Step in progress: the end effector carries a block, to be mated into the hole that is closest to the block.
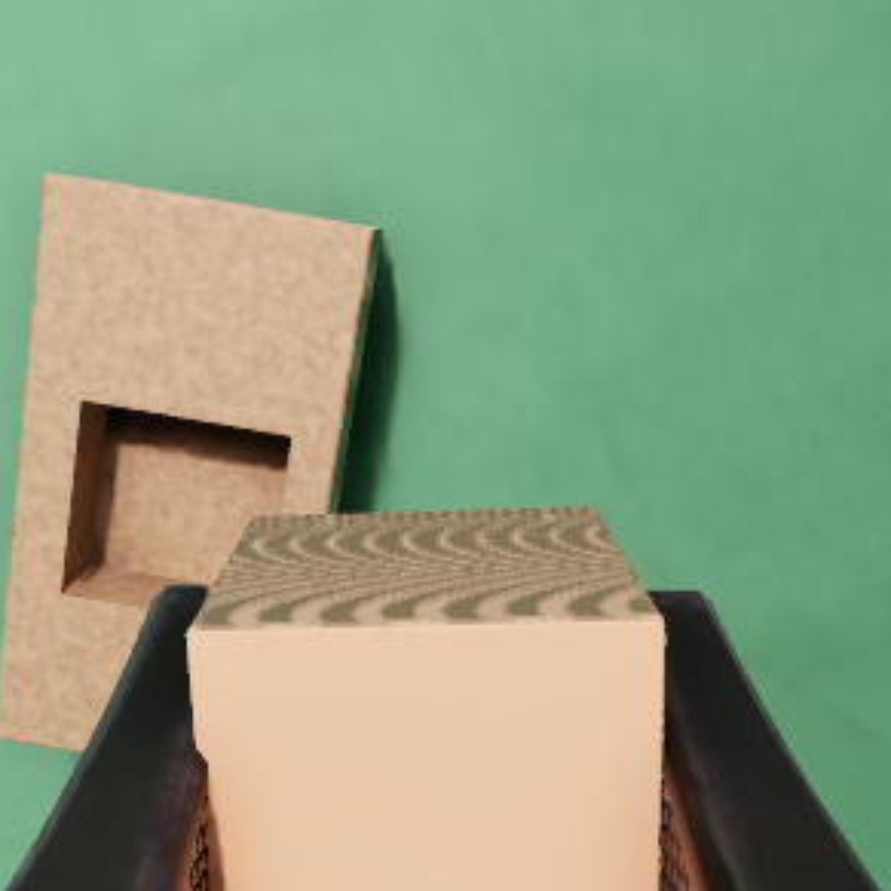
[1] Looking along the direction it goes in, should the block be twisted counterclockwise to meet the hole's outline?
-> No.
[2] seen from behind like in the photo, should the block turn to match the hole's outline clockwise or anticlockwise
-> clockwise
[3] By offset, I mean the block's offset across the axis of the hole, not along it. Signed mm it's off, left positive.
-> -42.6 mm
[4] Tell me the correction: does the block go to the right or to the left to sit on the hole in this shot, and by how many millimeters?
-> To the left, 42.6 millimeters
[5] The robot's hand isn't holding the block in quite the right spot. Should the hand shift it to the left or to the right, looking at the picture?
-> It should shift it to the left.
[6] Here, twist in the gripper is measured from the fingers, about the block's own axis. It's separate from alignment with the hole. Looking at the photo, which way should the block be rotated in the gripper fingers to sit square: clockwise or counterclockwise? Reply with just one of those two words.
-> clockwise
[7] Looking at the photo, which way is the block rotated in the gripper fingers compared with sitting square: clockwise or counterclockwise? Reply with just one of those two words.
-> counterclockwise
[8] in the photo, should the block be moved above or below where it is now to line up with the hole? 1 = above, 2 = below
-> 2
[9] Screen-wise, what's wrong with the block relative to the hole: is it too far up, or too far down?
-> It's too far up on the screen.
